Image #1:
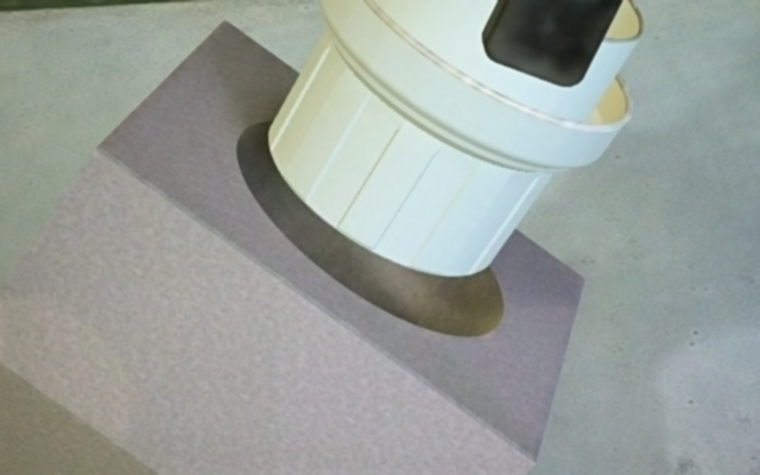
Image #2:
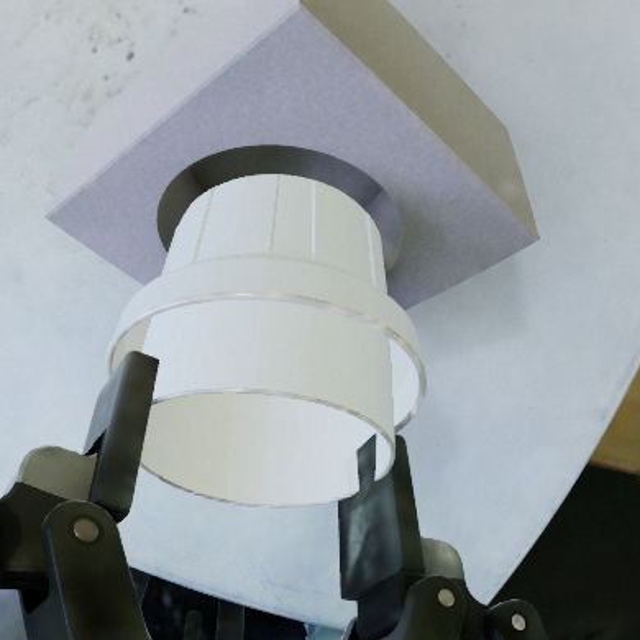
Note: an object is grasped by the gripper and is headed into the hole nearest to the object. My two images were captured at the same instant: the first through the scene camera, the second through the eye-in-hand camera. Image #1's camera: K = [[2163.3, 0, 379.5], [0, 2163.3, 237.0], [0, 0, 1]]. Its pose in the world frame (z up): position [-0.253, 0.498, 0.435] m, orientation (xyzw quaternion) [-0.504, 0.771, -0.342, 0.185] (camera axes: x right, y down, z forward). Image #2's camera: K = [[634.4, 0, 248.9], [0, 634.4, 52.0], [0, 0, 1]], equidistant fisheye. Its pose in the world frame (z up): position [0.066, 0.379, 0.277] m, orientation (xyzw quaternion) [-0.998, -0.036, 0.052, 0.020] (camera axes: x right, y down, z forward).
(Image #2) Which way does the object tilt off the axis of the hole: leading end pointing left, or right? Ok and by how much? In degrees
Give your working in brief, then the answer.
Leading end at (277, 251)
50 mm back along its center line: (262, 403)
If it were straight, that would be at (257, 410)
The difference has a component of 4.0 px right
At about 4.41 px/mm, that's 4.0 / 4.41 = 0.9 mm
Its back end leans asin(0.9 / 50) = 1° that way, so its leading end points left
Answer: 1° left

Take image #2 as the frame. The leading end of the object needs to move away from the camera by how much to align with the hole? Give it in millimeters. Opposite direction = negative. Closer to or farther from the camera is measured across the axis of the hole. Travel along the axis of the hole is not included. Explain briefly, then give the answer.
Image #2: leading end at (277, 251), hole at (278, 239)
Image #1: leading end at (379, 195), hole at (372, 225)
Let g be the gap along the axis, d the offset away from image #2's camera, and s the offset to the right in image #2
s ≈ 0.3 mm
In image #2 it looks 3.6 mm out along the axis: 0.75 g + 0.66 d = 3.6
In image #1 it looks -2.8 mm across the axis (right is positive): 0.72 d - 0.69 s = -2.8
Solving: g = 8.0 mm, d = -3.6 mm
Answer: 3.6

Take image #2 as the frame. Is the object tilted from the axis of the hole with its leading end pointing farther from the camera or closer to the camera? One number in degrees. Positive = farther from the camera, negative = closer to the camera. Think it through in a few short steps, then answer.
If it were straight, the object would be seen about 50° from end-on
It's seen about 45° from end-on
Its back end leans 50 - 45 = 5° closer to the camera, so its leading end points farther from the camera
Answer: 5

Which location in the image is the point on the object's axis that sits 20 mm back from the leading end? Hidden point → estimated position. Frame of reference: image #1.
(424, 125)

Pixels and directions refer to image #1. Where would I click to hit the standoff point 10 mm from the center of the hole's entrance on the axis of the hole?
(397, 192)

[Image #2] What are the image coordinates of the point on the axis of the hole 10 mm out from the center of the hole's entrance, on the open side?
(275, 265)

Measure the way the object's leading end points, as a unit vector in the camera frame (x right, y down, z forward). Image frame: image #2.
[0.10, -0.46, 0.88]

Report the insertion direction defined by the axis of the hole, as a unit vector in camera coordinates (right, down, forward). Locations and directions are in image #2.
[0.12, -0.52, 0.84]

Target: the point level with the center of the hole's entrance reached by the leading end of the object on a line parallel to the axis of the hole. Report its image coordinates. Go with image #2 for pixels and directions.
(280, 231)

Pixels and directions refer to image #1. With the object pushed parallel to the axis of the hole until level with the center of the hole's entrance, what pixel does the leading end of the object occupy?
(360, 221)

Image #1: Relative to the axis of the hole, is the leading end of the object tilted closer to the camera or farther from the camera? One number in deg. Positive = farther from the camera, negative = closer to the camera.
2

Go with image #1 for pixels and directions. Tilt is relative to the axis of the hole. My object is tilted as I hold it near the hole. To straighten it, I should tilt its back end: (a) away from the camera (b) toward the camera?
a

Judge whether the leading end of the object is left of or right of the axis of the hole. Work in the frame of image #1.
Left

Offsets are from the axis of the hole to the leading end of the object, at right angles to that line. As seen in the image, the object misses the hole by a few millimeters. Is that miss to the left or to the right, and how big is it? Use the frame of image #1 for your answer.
To the left, 2.8 mm
